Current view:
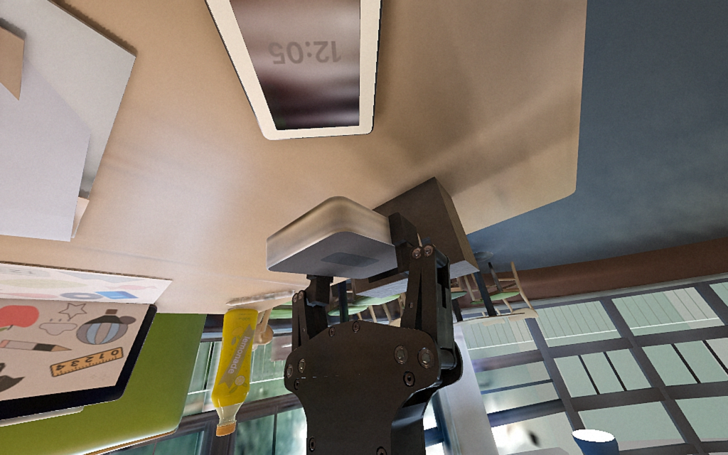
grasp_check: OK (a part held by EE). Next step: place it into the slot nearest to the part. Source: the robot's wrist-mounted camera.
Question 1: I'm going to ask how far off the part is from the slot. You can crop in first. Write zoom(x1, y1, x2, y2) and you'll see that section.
zoom(240, 150, 460, 370)
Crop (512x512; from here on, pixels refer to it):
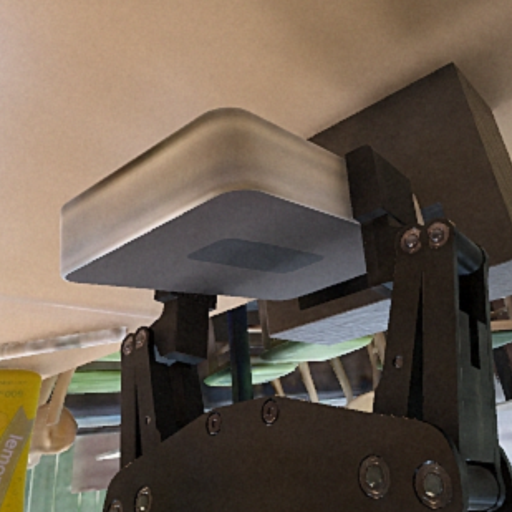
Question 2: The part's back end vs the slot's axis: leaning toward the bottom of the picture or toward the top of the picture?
Down
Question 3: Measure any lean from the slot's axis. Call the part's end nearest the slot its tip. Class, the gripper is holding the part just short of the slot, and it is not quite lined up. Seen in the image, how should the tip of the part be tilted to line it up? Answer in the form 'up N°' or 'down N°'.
down 4°
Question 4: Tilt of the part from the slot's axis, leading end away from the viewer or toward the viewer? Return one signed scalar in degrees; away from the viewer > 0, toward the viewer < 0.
3
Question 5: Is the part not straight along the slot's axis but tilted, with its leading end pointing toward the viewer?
No
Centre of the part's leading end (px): (349, 252)
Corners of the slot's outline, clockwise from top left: (292, 259), (440, 201), (457, 259), (299, 311)
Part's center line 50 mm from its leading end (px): (251, 228)
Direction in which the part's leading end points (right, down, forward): [0.60, 0.23, 0.76]
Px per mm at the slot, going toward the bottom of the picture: 2.9
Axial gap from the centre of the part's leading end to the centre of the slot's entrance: 11 mm
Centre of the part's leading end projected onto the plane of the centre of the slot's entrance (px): (365, 259)
